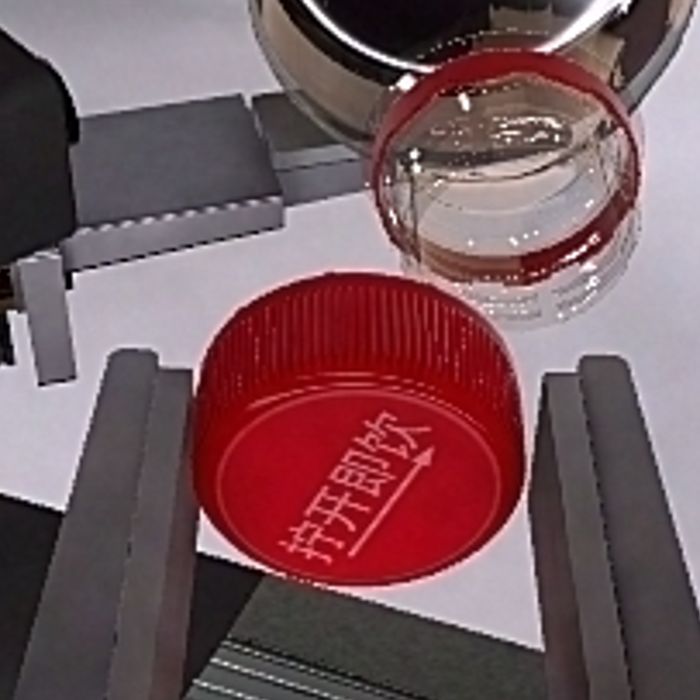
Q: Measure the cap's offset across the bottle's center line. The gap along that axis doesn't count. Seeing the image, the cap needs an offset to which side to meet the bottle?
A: The right

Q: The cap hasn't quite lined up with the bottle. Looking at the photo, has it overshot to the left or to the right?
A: It has overshot to the left.

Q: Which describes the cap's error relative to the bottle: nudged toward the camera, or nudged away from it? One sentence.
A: It's nudged toward the camera.

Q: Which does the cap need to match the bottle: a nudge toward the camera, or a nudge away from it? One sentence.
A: It needs a nudge away from the camera.
